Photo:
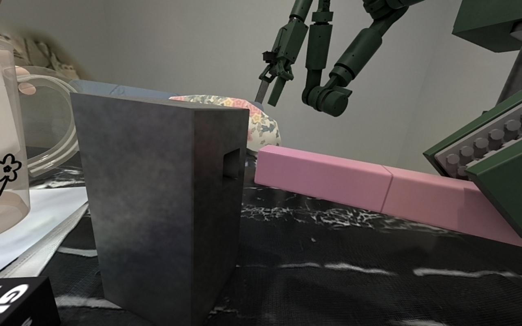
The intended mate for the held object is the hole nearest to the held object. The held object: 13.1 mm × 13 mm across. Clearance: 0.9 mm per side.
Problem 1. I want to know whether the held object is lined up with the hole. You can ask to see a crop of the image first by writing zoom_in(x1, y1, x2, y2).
zoom_in(220, 70, 420, 270)
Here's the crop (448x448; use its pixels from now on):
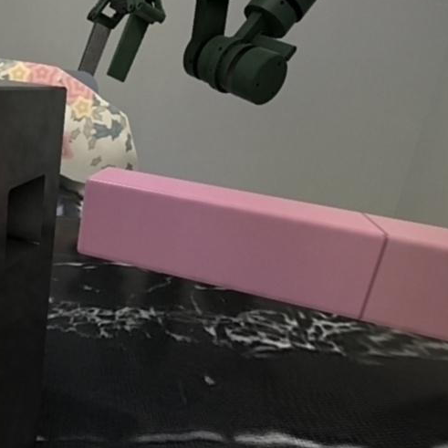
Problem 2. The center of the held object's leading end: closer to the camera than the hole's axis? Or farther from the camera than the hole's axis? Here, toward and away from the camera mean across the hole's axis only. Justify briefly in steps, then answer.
Leading end at (91, 206), hole at (26, 219)
Gap along the axis ≈ 12.1 mm
Pushed straight in, it lands at (29, 194)
Its miss has a component of 2.1 px closer to the camera
Scale that way ≈ 2.21 px/mm
Offset = 2.1 / 2.21 = 1.0 mm
Final answer: closer
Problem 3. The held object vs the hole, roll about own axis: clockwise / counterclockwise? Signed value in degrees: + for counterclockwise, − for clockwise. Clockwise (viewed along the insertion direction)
-1
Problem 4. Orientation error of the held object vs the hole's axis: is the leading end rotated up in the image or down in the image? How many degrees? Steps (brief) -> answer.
Leading end at (91, 206)
50 mm back along its center line: (414, 274)
If it were straight, that would be at (418, 271)
The difference has a component of 3.2 px down in the image
At about 6.86 px/mm, that's 3.2 / 6.86 = 0.5 mm
Its rear end leans asin(0.5 / 50) = 1° that way, so its leading end points up in the image
Final answer: up, 1°
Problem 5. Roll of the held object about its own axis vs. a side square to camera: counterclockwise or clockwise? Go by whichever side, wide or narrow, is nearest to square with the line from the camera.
counterclockwise
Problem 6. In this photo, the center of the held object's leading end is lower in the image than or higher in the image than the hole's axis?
higher
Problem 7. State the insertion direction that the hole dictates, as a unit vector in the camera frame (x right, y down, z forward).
[-0.95, -0.19, 0.27]
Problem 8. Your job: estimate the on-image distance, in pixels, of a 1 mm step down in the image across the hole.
5.4
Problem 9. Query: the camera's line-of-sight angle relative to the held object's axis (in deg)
75°
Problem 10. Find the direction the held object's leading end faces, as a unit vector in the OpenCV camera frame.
[-0.95, -0.20, 0.25]
